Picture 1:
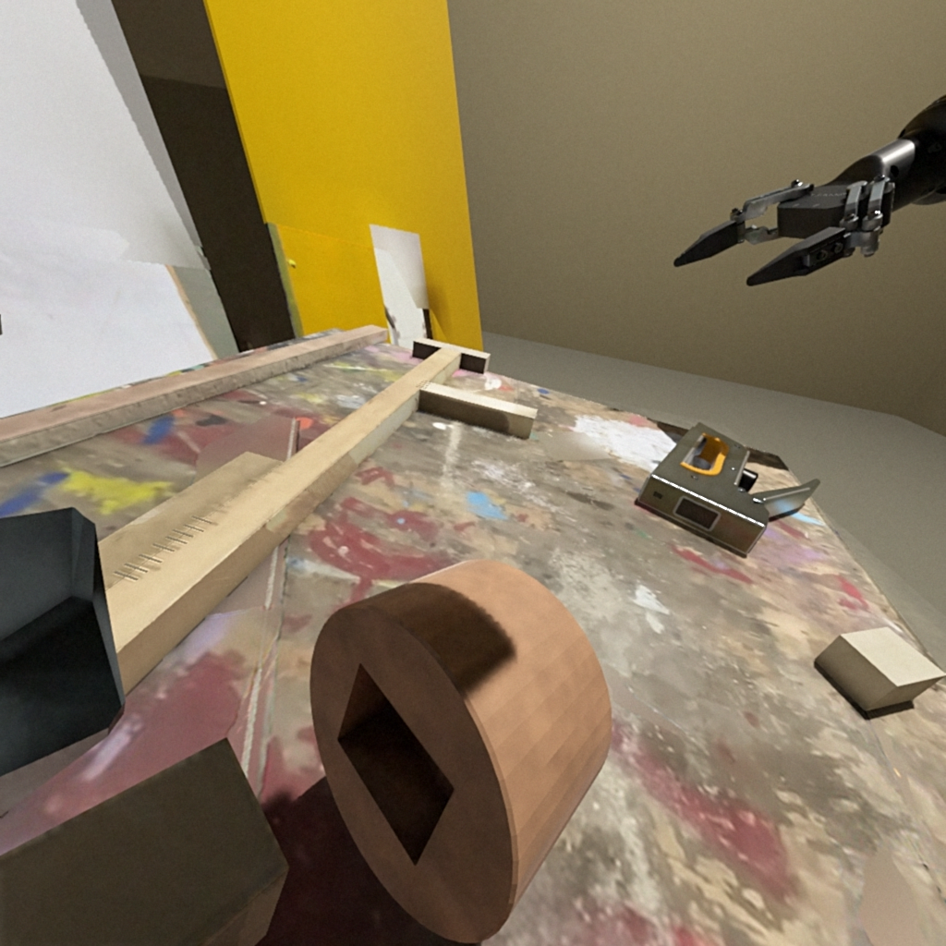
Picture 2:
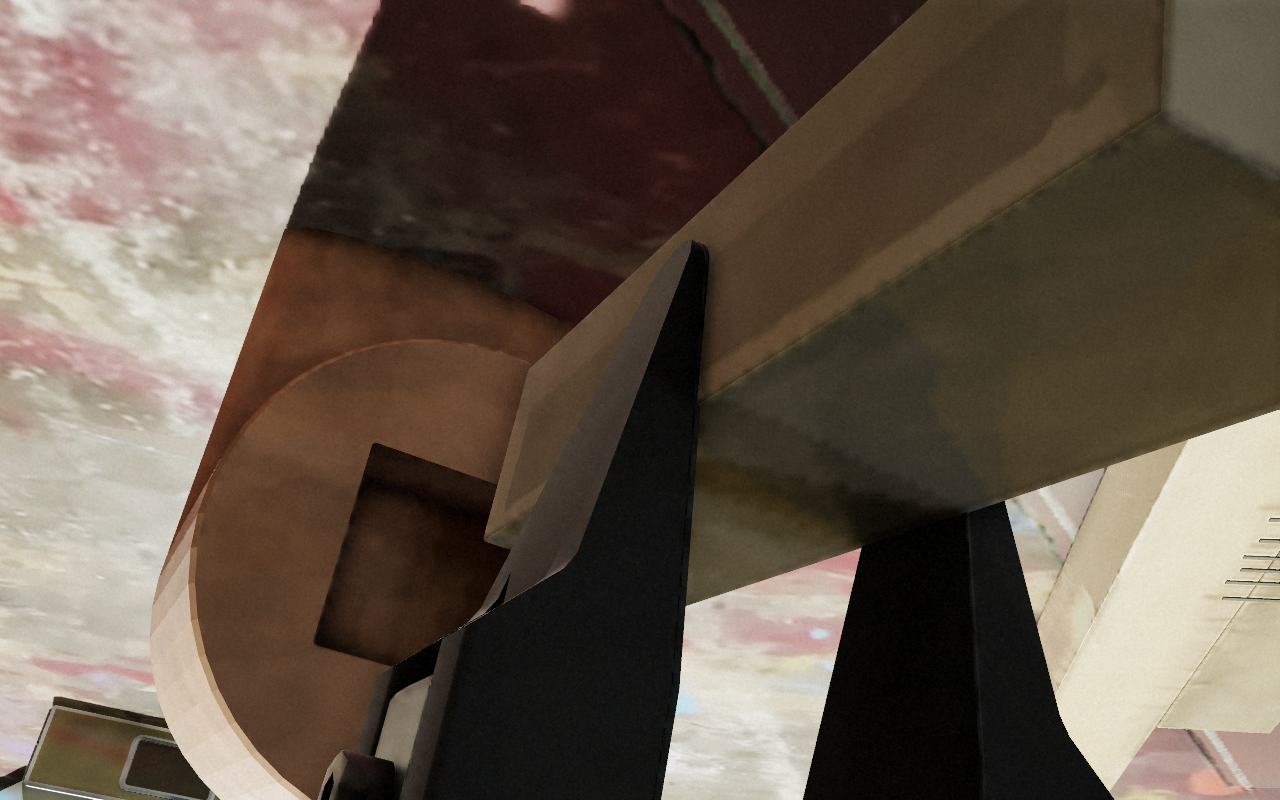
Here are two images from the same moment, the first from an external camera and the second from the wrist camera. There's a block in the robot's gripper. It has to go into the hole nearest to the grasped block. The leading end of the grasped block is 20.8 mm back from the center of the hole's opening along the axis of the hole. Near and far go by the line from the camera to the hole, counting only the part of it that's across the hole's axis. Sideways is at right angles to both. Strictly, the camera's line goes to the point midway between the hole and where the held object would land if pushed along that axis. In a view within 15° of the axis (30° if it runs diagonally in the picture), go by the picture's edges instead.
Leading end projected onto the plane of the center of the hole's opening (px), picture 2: [530, 535]

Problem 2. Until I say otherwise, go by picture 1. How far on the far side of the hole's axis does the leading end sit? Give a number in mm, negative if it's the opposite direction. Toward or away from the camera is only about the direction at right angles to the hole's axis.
9

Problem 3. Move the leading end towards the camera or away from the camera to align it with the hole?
Towards

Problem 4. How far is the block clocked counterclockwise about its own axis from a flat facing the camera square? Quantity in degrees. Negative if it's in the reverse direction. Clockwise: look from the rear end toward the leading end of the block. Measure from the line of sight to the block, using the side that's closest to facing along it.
21
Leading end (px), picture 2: [606, 488]
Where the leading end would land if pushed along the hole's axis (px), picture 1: [357, 751]
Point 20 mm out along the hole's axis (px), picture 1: [276, 845]
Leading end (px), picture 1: [246, 830]

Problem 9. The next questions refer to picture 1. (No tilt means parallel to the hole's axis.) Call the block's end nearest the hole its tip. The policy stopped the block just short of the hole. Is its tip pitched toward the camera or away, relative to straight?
Its tip is pitched away from the camera.

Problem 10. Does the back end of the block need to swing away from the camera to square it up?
Yes
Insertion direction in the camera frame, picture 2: [-0.45, 0.33, 0.83]
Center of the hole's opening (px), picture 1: [386, 760]
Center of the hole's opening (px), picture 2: [459, 575]
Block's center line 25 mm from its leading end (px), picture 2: [721, 420]
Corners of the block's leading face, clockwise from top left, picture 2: [528, 368], [717, 440], [684, 608], [481, 541]
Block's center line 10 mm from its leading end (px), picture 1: [171, 884]

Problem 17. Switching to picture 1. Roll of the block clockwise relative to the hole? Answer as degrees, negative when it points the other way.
1
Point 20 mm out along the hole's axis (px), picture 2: [525, 533]

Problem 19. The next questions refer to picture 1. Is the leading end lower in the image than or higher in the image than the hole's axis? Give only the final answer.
Higher

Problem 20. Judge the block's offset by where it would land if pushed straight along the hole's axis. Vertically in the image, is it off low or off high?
High

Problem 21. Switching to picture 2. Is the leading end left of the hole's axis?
No
